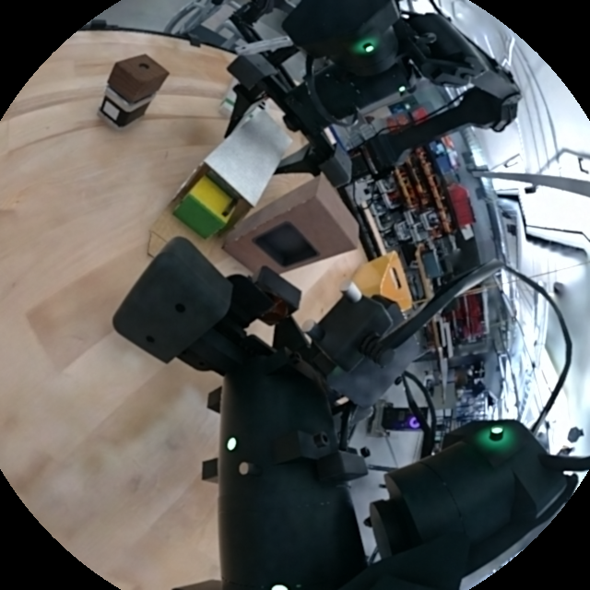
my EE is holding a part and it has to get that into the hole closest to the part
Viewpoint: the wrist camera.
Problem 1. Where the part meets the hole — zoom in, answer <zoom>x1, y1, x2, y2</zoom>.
<zoom>230, 200, 370, 340</zoom>
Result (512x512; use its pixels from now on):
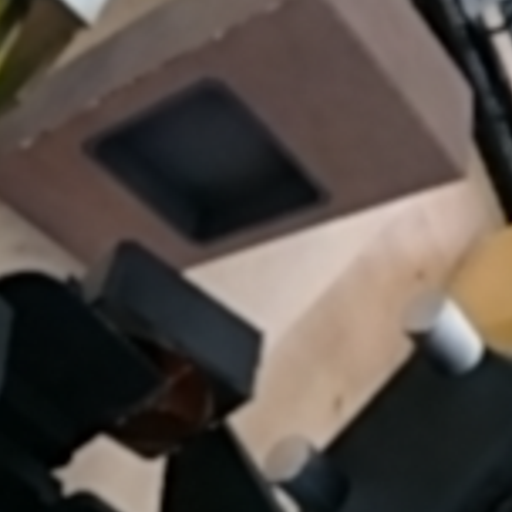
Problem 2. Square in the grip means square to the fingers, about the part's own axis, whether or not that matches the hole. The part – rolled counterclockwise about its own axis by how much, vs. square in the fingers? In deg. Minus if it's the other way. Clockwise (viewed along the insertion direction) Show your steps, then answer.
Across its leading end, its midline runs from (77, 278) to (217, 372)
Square in the fingers, that would run from (86, 271) to (206, 378)
So it's rolled about 10° counterclockwise
So: +10
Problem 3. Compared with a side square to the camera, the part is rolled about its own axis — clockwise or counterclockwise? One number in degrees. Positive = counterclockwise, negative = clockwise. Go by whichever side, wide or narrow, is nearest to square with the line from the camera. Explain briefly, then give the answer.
Across its leading end, its midline runs from (77, 278) to (217, 372)
Square to the camera, that would run from (65, 300) to (233, 353)
So it's rolled about 24° clockwise
So: -24
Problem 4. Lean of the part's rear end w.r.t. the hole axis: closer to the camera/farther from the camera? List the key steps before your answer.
Leading end at (149, 327)
10 mm back along its center line: (139, 358)
If it were straight, that would be at (138, 363)
The difference has a component of 4.1 px closer to the camera
At about 1.98 px/mm, that's 4.1 / 1.98 = 2.1 mm
Its rear end leans asin(2.1 / 10) = 12° that way, so its leading end points farther from the camera
So: closer
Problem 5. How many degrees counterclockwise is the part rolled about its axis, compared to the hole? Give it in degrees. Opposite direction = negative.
+13
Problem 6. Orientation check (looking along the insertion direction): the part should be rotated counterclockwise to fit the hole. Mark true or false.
False
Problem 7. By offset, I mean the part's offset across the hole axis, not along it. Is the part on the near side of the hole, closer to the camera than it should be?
No
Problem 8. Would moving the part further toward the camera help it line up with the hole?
Yes
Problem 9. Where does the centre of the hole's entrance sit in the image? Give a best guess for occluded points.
(204, 172)
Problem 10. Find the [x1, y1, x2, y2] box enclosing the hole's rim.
[85, 82, 326, 244]
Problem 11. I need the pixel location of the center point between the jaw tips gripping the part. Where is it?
(124, 353)
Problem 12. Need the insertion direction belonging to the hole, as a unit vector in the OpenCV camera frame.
[0.20, -0.85, 0.50]
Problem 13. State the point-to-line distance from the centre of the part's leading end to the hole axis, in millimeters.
15.0
